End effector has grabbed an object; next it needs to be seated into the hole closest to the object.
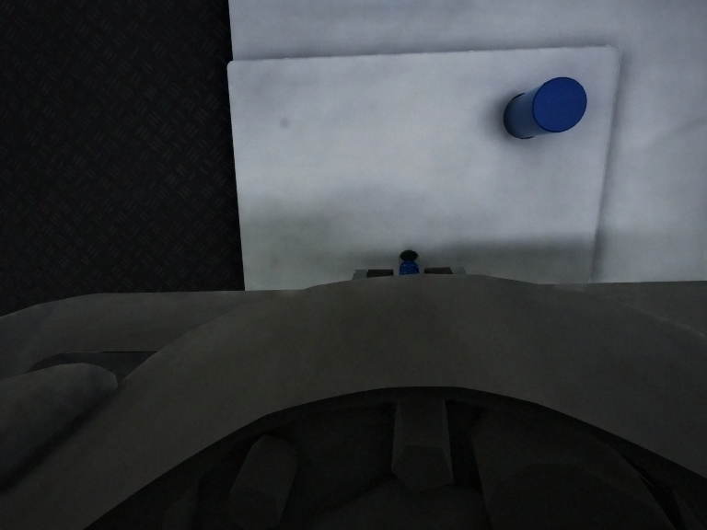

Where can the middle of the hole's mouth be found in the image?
(408, 260)
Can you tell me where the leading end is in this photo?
(409, 268)
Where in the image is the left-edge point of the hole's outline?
(398, 259)
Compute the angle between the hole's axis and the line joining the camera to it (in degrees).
14°
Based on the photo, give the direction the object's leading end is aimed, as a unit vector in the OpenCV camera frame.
[0.11, -0.43, 0.90]
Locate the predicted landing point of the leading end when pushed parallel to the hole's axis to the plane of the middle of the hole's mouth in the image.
(408, 264)
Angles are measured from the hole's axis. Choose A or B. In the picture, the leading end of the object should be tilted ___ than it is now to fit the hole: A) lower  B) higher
A
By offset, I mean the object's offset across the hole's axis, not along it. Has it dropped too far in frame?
Yes
